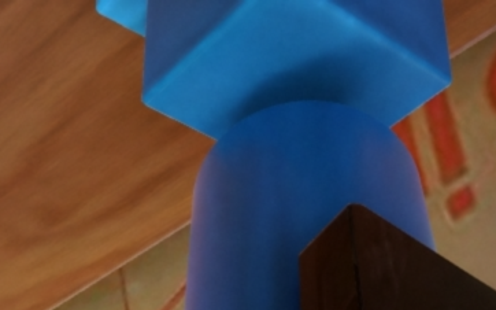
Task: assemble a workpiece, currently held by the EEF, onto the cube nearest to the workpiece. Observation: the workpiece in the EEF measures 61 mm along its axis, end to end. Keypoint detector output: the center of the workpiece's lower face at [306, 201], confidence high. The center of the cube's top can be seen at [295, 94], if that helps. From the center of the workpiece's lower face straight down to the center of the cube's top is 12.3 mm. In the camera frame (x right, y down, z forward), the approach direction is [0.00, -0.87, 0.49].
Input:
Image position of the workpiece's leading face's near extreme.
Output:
[302, 97]
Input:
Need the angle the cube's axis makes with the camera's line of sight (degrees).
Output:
49 degrees
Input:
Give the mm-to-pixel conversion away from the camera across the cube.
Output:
5.2
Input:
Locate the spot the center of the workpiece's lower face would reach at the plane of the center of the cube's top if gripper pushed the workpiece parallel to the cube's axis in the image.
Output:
[304, 128]
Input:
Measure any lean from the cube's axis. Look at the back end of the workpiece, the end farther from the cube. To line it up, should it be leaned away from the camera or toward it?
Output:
Away
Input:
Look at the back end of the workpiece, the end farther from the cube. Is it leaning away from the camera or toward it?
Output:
Toward it
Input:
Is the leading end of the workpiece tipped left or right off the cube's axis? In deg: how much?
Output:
left, 1 degree
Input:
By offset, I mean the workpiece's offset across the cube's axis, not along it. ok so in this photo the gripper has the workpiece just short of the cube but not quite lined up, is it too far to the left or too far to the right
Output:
too far to the right
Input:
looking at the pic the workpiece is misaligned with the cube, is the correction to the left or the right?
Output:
to the left
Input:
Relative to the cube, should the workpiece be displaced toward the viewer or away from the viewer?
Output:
Toward the viewer
